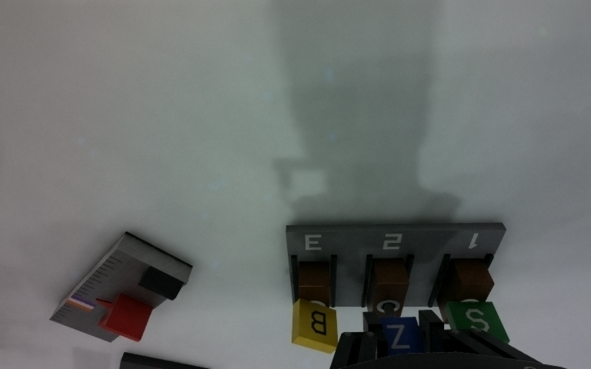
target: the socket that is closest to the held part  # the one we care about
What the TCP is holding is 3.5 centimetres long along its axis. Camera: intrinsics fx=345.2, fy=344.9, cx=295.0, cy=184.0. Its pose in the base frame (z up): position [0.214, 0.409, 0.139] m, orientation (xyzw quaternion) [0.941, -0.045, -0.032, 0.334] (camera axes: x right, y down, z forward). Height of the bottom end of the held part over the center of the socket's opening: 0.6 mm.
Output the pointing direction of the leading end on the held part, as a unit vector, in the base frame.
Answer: [-0.04, -0.08, -1.00]
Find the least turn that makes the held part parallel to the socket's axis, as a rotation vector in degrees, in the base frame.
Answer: [5, -2, 0]
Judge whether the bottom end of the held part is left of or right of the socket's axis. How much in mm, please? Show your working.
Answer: Leading end at (387, 305), socket at (388, 306)
Gap along the axis ≈ 0.6 mm
Pushed straight in, it lands at (387, 304)
Its miss has a component of 0.3 px left
Scale that way ≈ 1.67 px/mm
Offset = 0.3 / 1.67 = 0.2 mm
Final answer: left, 0.2 mm
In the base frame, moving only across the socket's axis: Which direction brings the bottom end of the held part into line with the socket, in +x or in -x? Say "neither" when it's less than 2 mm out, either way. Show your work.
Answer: Move right ≈ 0.2 mm, along [0.99, 0.16, 0.00]
Move away from the camera ≈ 2.1 mm, along [0.16, -0.99, 0.00]
x: 0.2 × 0.99 + 2.1 × 0.16 = 0.5 mm
Final answer: neither
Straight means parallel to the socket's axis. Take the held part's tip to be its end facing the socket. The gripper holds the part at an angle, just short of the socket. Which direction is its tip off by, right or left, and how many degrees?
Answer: Left, 3 degrees
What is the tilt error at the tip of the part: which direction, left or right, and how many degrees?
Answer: Left, 3°
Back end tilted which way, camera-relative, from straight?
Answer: Toward the camera.
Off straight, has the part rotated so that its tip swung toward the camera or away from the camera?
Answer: Away from the camera
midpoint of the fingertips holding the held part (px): (397, 326)
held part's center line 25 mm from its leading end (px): (397, 344)
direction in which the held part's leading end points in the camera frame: [0.00, -0.56, 0.83]
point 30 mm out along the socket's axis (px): (398, 356)
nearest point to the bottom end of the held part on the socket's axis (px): (388, 307)
